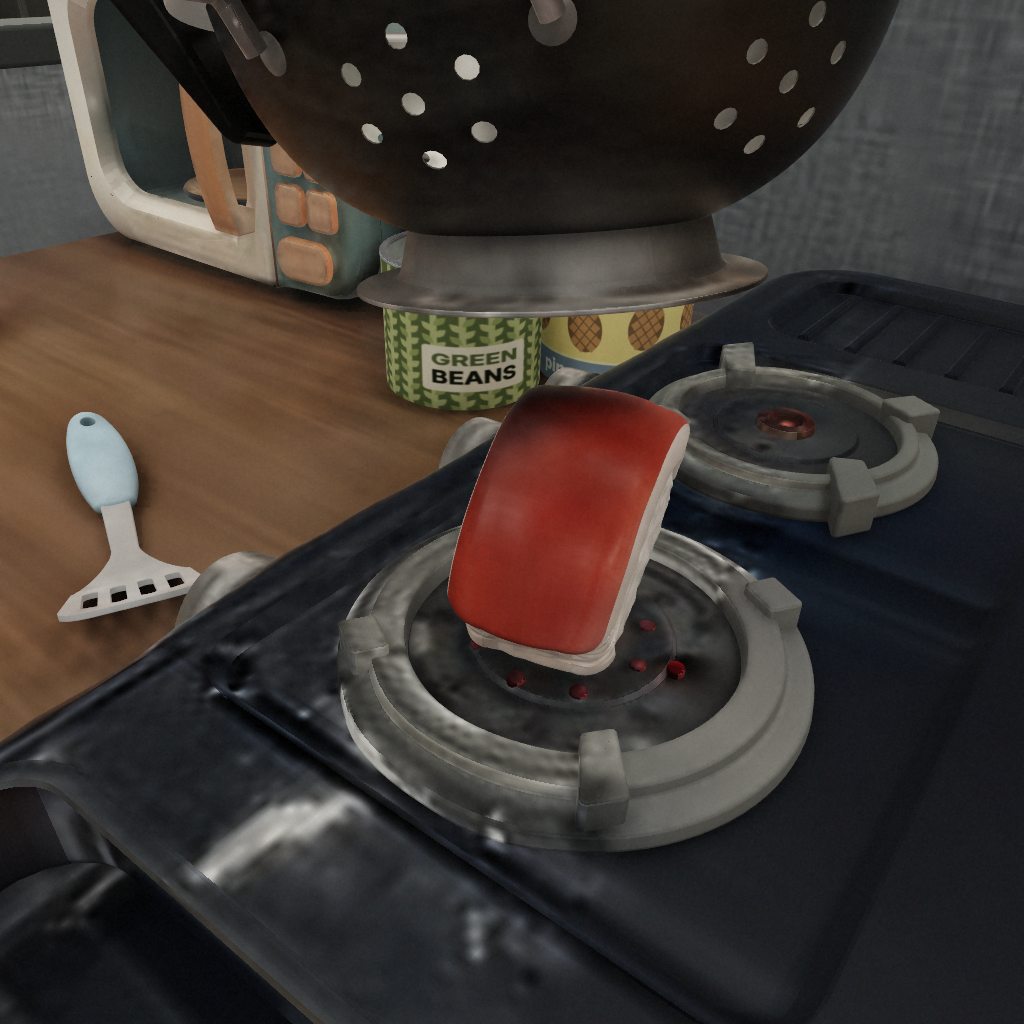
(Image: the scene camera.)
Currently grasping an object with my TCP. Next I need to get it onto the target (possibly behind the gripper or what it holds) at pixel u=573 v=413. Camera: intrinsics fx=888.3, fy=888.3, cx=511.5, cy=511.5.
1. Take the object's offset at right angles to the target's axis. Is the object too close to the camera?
No.
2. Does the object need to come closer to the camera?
Yes.
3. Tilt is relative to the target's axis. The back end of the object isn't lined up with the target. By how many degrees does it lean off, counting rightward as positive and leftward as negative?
-5°
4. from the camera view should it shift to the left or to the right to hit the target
to the right
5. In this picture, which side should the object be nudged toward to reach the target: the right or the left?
It should be nudged toward the right.
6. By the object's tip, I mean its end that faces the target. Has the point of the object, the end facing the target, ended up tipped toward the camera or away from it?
Toward the camera
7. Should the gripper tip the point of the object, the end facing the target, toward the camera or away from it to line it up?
Away from it
